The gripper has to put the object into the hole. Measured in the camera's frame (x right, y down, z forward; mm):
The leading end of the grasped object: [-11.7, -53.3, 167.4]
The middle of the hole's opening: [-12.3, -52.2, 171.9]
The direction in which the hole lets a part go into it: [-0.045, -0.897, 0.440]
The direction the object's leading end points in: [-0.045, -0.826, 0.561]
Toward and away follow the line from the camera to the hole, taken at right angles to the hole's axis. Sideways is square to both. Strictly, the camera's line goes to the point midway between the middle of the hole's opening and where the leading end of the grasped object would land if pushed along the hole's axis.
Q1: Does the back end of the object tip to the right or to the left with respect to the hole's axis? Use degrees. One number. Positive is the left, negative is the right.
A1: 0

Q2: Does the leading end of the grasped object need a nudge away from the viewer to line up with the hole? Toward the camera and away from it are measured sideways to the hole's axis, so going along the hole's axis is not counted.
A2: Yes

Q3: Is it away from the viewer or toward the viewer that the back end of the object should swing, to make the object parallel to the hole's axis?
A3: Away
